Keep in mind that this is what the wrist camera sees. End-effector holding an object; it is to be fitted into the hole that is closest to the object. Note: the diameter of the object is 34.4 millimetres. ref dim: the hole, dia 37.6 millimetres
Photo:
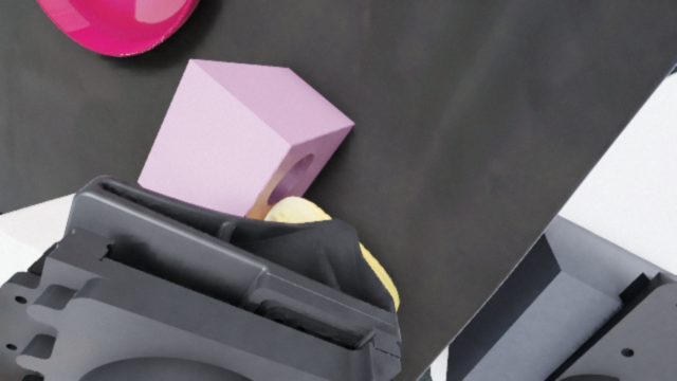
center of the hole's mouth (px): (291, 179)
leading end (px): (271, 209)
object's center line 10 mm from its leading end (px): (285, 221)
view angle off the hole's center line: 78°
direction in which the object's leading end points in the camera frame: [-0.77, -0.63, 0.09]
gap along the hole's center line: 2.8 mm
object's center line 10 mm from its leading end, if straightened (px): (285, 221)
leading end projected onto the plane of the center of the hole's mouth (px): (268, 206)

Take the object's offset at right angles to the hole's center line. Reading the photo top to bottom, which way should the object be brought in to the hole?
Toward the top

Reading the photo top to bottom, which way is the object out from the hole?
Toward the bottom

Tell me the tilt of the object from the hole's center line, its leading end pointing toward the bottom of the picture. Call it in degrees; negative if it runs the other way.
2

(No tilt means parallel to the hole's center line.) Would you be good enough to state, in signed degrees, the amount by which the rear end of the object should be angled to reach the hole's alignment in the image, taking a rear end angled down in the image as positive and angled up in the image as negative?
+2°
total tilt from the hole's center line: 2°
